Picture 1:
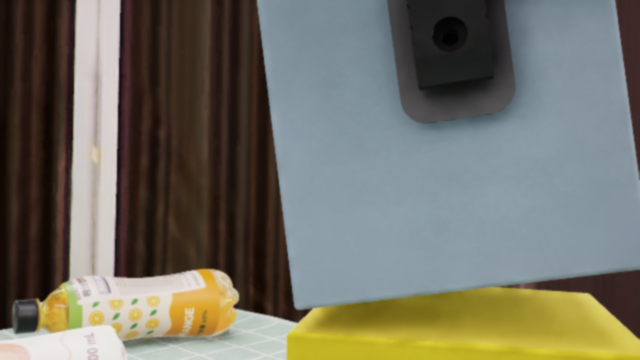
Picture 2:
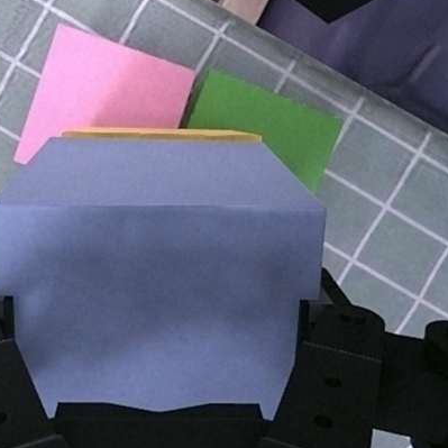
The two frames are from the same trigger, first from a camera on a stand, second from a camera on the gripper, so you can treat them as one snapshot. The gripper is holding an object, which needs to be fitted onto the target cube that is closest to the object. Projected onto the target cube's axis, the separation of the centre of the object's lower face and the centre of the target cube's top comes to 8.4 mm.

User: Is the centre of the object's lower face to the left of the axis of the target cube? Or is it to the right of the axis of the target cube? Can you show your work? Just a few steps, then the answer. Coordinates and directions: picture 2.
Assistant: Leading end at [155, 238], target cube at [160, 233]
Gap along the axis ≈ 8.4 mm
Pushed straight on, it lands at [155, 233]
Its miss has a component of 4.8 px to the left
Scale that way ≈ 2.83 px/mm
Offset = 4.8 / 2.83 = 1.7 mm
Answer: Left
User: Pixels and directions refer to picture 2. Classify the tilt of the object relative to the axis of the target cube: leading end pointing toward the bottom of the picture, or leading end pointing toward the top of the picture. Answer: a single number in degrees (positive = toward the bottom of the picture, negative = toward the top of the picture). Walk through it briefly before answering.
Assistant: Leading end at [155, 238]
50 mm back along its center line: [155, 313]
If it were straight, that would be at [156, 282]
The difference has a component of 32.5 px toward the bottom of the picture
At about 3.94 px/mm, that's 32.5 / 3.94 = 8.2 mm
Its tail end leans asin(8.2 / 50) = 9° that way, so its leading end points toward the top of the picture
Answer: -9
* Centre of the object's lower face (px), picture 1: [464, 270]
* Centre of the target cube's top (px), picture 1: [464, 306]
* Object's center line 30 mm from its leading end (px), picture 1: [447, 149]
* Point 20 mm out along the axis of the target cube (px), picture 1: [466, 224]
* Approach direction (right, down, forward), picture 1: [-0.03, 1.00, 0.01]
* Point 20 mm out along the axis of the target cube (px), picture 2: [160, 246]
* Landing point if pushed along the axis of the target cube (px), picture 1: [463, 304]
